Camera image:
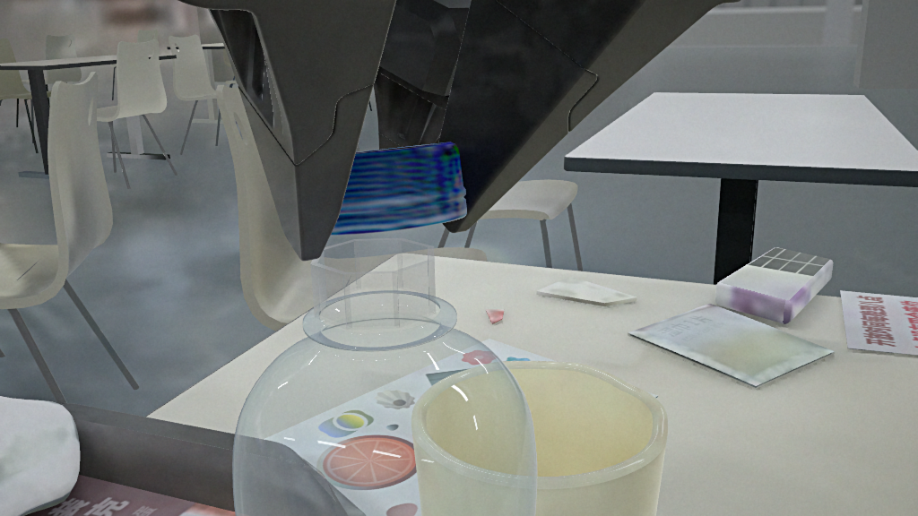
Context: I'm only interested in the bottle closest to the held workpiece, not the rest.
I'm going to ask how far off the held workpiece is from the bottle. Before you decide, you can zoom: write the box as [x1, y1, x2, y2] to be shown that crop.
[250, 60, 500, 310]
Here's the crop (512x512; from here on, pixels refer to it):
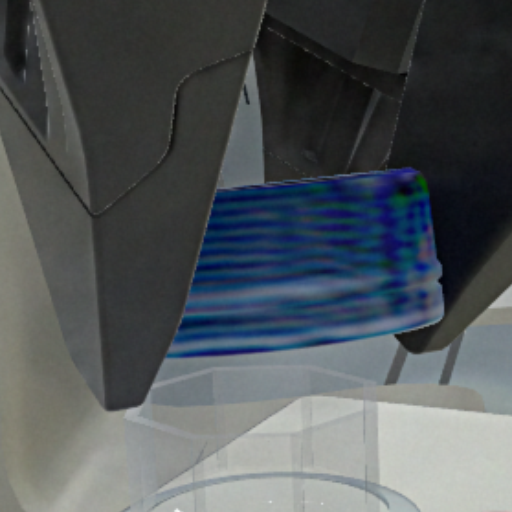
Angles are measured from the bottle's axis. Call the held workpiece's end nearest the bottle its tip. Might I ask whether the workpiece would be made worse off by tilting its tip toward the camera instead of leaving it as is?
Yes
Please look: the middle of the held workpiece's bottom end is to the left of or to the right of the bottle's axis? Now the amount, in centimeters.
Right, 0.40 cm
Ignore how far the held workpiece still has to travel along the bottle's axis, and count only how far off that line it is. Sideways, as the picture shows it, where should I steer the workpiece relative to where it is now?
Further left
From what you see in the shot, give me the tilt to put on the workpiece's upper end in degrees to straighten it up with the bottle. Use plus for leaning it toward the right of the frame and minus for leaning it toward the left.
4°
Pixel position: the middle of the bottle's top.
(253, 399)
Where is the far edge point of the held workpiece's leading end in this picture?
(288, 321)
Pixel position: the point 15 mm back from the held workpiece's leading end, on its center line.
(271, 189)
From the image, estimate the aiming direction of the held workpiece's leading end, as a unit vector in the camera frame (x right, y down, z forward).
[0.11, 0.98, 0.14]
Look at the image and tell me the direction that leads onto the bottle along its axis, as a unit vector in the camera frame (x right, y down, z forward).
[0.02, 0.95, 0.30]
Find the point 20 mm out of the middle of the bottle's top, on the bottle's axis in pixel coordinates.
(243, 209)
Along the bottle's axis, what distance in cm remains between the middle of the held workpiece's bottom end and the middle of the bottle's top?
0.68 cm
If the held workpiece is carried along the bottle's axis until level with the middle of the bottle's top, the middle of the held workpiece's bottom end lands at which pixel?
(292, 398)
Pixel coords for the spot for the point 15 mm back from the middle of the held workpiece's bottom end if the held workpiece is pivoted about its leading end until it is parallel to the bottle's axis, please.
(283, 190)
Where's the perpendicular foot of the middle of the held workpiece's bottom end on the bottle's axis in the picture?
(250, 335)
